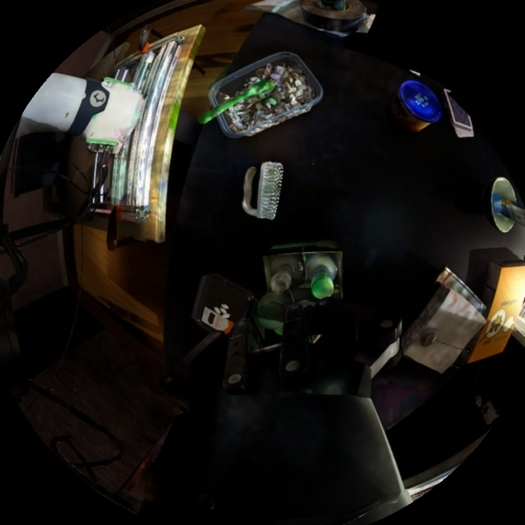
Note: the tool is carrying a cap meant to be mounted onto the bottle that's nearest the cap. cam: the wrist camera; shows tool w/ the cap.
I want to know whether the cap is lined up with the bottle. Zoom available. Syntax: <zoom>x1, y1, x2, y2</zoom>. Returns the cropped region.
<zoom>220, 220, 320, 320</zoom>
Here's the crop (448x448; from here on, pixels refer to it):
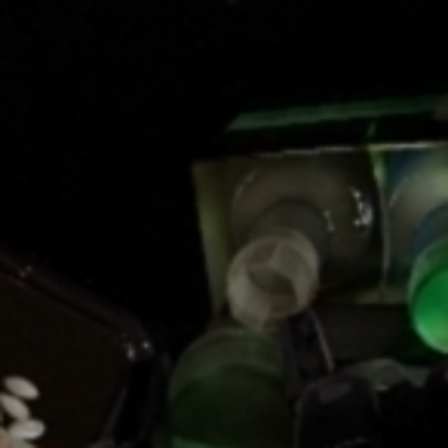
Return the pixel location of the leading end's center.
[235, 386]
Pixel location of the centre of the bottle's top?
[264, 298]
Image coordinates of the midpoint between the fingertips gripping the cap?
[238, 379]
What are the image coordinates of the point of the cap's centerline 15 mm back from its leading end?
[236, 420]
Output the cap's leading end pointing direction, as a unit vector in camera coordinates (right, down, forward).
[0.04, -0.20, 0.98]
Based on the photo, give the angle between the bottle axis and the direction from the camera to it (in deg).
26
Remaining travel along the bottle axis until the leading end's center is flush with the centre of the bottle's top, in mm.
57.6 mm
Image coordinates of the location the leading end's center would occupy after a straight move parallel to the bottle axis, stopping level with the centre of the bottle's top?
[284, 275]
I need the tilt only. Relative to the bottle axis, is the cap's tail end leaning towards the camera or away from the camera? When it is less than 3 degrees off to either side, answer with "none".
Towards
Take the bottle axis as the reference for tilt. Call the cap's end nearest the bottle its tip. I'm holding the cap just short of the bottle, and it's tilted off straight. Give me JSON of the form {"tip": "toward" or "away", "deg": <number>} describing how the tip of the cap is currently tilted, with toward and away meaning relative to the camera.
{"tip": "away", "deg": 10}
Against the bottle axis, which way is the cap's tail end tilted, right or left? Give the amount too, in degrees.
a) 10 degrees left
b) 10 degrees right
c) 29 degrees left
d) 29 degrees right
b
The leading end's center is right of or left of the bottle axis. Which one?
Right
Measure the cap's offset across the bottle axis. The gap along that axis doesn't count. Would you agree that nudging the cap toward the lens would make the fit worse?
Yes
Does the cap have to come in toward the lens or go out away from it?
out
